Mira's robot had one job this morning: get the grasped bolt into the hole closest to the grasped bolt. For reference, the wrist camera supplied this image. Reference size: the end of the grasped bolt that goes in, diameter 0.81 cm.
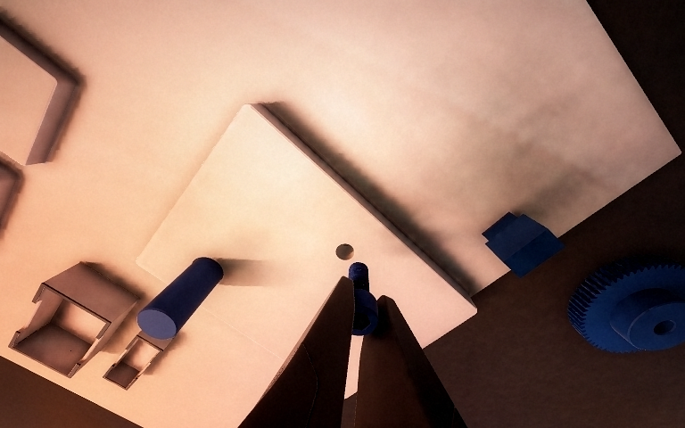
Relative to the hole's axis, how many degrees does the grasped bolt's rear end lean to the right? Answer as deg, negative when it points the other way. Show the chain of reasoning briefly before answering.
Leading end at x=358, y=269
20 mm back along its center line: x=358, y=302
If it were straight, that would be at x=359, y=303
The difference has a component of 0.5 px to the left
At about 2.92 px/mm, that's 0.5 / 2.92 = 0.2 mm
Its rear end leans asin(0.2 / 20) = 1° that way, so its leading end points to the right
Answer: -1

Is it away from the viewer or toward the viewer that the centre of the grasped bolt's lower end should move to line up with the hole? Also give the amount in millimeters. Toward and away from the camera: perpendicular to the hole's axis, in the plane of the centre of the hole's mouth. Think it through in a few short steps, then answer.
Leading end at x=358, y=269, hole at x=345, y=252
Gap along the axis ≈ 17.6 mm
Pushed straight in, it lands at x=358, y=248
Its miss has a component of 4.2 px toward the viewer
Scale that way ≈ 1.8 px/mm
Offset = 4.2 / 1.8 = 2.3 mm
Answer: 2.3 mm away

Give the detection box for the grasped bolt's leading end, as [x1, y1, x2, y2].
[348, 261, 368, 277]

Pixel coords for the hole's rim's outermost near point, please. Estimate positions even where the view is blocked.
x=345, y=243

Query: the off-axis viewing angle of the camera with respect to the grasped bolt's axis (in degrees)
34

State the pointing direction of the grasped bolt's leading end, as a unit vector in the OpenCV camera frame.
[0.06, -0.36, 0.93]

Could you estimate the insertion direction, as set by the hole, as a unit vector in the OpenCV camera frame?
[0.05, -0.37, 0.93]
